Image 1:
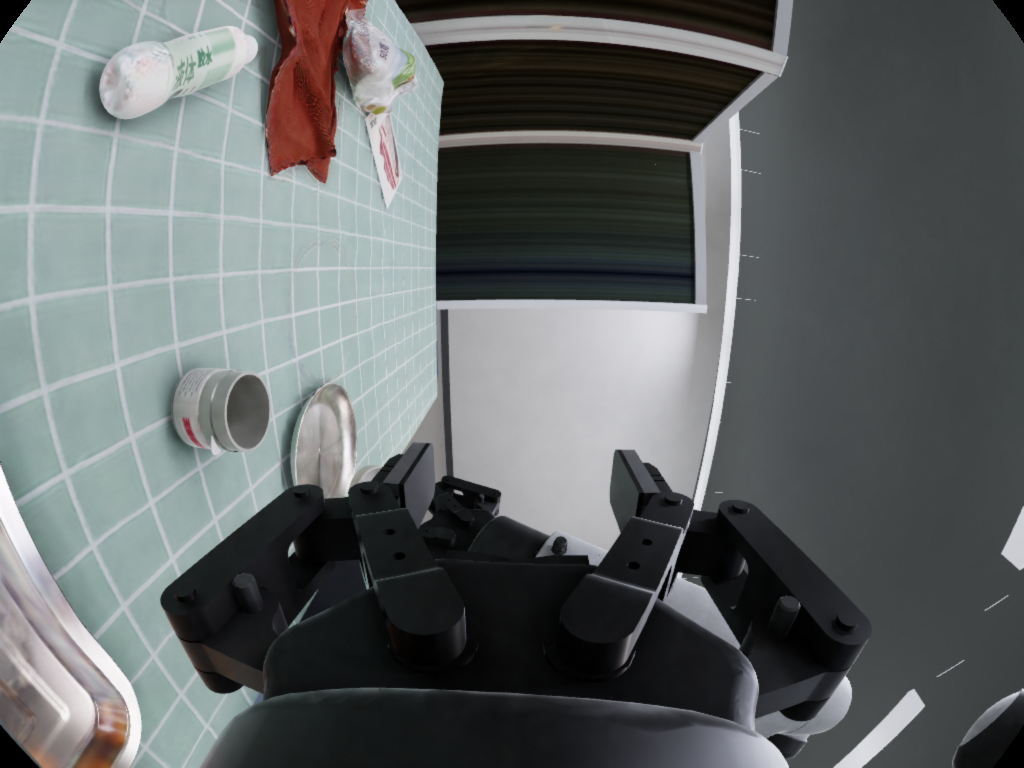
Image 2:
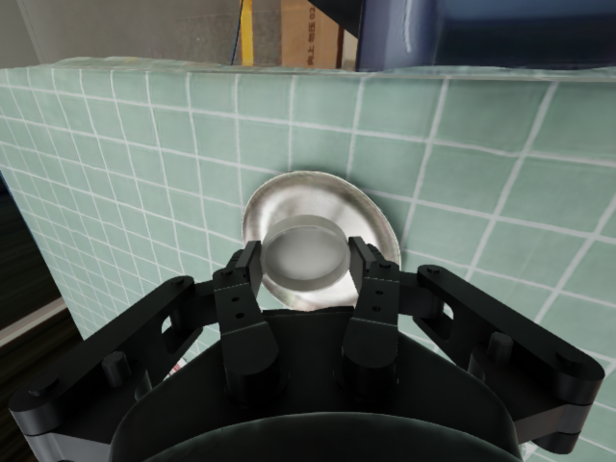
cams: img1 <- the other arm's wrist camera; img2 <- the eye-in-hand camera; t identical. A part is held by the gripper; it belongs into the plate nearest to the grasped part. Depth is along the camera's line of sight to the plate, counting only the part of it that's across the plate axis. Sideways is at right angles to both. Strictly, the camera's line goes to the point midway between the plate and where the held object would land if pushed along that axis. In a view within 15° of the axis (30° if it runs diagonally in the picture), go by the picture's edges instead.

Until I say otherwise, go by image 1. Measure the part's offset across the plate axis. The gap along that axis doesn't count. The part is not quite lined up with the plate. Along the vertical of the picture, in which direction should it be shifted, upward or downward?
Upward

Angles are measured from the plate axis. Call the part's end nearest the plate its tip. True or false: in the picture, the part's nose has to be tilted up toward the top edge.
False

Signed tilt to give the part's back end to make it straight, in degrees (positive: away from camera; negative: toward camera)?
+28°
